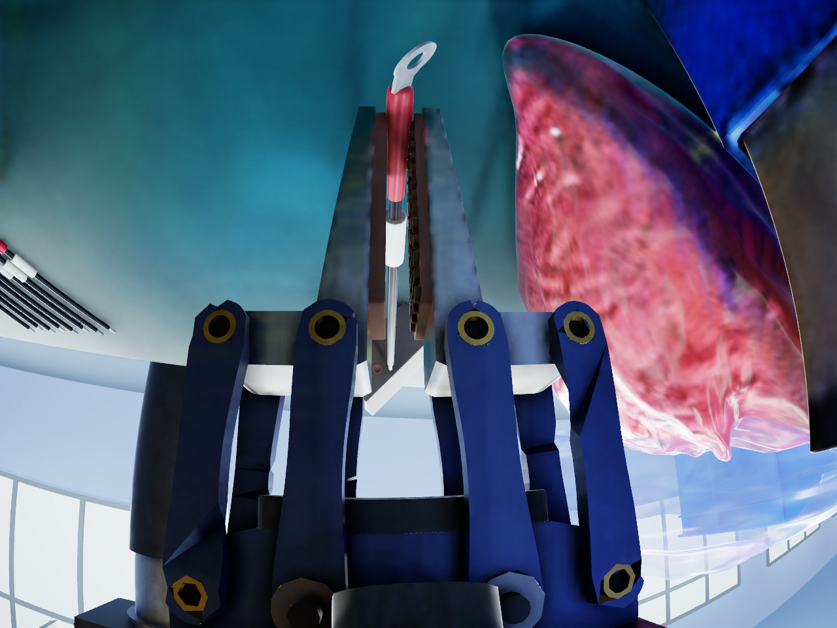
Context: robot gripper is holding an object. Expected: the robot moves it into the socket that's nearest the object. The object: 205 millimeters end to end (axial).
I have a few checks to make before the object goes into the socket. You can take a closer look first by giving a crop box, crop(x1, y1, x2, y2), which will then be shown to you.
crop(350, 320, 450, 420)
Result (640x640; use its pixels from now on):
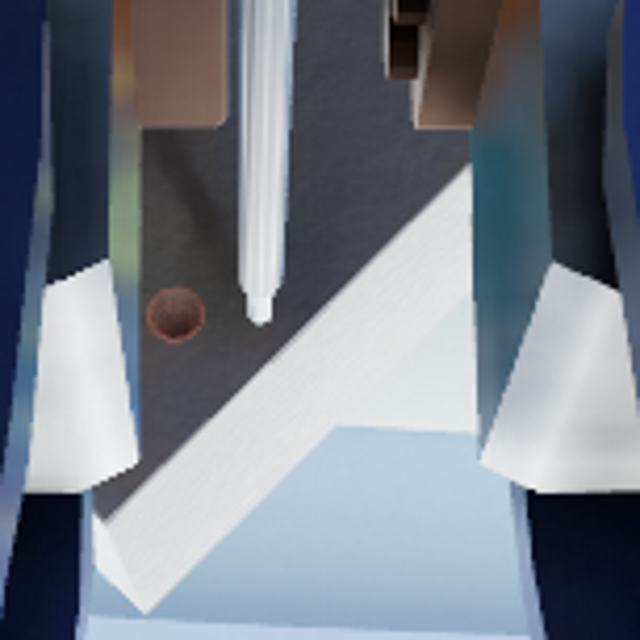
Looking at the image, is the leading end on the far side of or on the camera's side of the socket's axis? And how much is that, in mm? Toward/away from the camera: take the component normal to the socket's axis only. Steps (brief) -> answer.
Leading end at x=259, y=312, socket at x=175, y=314
Gap along the axis ≈ 1.7 mm
Pushed straight in, it lands at x=260, y=318
Its miss has a component of 22.2 px towards the camera
Scale that way ≈ 9.61 px/mm
Offset = 22.2 / 9.61 = 2.3 mm
Final answer: 2.3 mm to the camera's side
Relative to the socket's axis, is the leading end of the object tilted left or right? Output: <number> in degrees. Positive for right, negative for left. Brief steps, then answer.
Leading end at x=259, y=312
50 mm back along its center line: x=264, y=103
If it were straight, that would be at x=223, y=104
The difference has a component of 40.7 px right
At about 12.5 px/mm, that's 40.7 / 12.5 = 3.3 mm
Its rear end leans asin(3.3 / 50) = 4° that way, so its leading end points left
Final answer: -4
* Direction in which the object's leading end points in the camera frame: [-0.07, 0.45, 0.89]
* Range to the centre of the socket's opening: 26.2 cm
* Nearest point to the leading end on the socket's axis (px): x=174, y=308
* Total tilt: 4°
